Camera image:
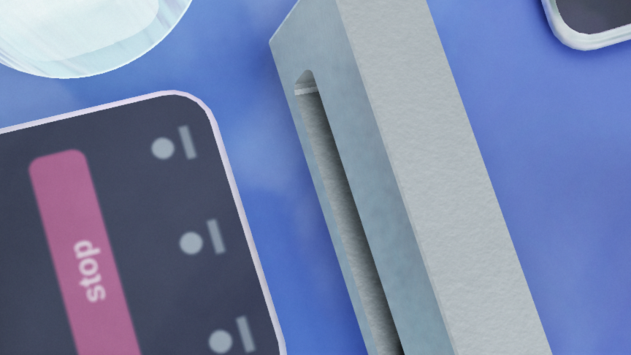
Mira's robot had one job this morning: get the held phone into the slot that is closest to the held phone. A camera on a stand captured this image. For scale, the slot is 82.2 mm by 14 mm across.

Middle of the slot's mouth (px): (349,224)

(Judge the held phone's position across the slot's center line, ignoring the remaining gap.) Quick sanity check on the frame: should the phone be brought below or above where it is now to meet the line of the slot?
Below

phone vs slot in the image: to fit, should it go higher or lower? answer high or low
low
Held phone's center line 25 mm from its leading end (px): (147,259)

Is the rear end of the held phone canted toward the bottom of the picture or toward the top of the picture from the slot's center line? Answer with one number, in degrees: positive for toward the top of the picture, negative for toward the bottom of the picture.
-3

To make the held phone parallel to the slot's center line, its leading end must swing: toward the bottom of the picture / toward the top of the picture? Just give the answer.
Down
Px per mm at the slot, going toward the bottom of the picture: 4.0
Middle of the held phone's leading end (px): (249,231)

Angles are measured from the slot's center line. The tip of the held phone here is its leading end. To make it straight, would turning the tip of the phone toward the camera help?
No

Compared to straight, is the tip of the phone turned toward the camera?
Yes

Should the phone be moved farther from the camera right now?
Yes

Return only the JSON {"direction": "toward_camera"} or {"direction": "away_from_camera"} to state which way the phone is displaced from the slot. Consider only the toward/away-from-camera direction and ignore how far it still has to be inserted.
{"direction": "toward_camera"}

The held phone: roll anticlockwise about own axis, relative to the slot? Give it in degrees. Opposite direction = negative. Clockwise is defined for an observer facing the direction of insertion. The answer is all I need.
0
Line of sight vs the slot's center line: 65°
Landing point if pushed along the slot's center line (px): (349,210)
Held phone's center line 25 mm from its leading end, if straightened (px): (149,253)
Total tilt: 11°
